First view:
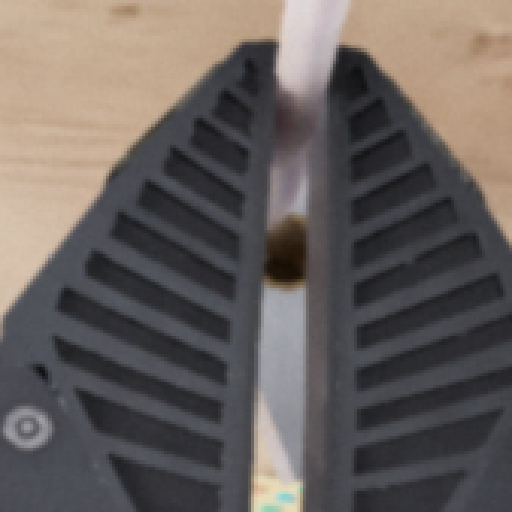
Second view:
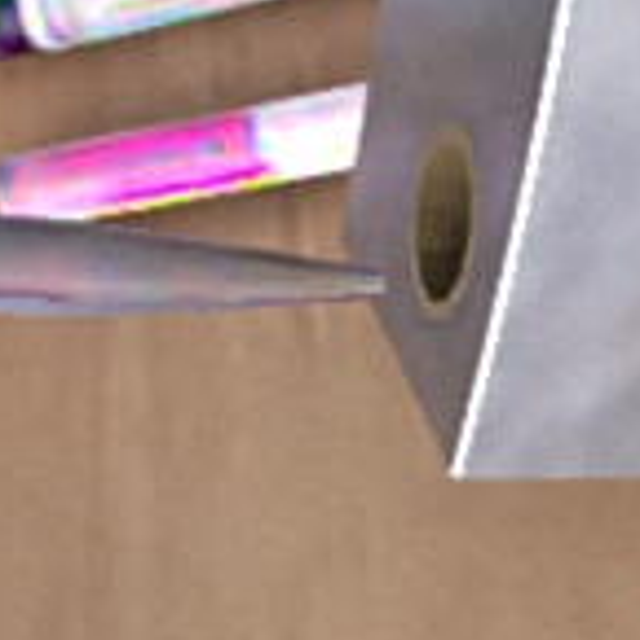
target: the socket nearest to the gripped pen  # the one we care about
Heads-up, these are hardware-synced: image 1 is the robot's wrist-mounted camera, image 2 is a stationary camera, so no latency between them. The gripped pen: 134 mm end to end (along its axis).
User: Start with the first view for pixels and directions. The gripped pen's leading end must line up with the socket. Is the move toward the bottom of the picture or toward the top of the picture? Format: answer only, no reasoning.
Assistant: Down
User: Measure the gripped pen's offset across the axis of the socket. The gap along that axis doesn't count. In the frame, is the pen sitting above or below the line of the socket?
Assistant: Above
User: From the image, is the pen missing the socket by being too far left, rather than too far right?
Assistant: Yes
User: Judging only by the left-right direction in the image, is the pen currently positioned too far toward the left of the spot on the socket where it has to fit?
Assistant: Yes
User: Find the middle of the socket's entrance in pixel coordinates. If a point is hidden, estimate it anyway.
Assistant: (286, 250)
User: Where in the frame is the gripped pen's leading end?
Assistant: (270, 225)
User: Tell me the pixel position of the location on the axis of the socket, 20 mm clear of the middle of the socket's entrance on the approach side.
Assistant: (294, 223)
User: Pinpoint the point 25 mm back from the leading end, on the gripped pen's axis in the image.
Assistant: (278, 185)
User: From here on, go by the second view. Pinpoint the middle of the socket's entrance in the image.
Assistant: (442, 220)
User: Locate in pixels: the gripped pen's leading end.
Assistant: (380, 283)
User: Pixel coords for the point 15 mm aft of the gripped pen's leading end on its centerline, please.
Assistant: (170, 273)
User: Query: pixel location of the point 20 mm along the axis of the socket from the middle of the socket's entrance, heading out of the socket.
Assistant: (164, 205)
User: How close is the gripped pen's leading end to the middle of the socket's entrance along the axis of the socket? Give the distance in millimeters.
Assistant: 4.1 mm
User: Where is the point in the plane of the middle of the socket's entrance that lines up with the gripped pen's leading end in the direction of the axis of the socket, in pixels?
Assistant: (435, 285)
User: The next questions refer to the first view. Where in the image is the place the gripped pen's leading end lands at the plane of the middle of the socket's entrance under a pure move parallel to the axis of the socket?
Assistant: (269, 230)
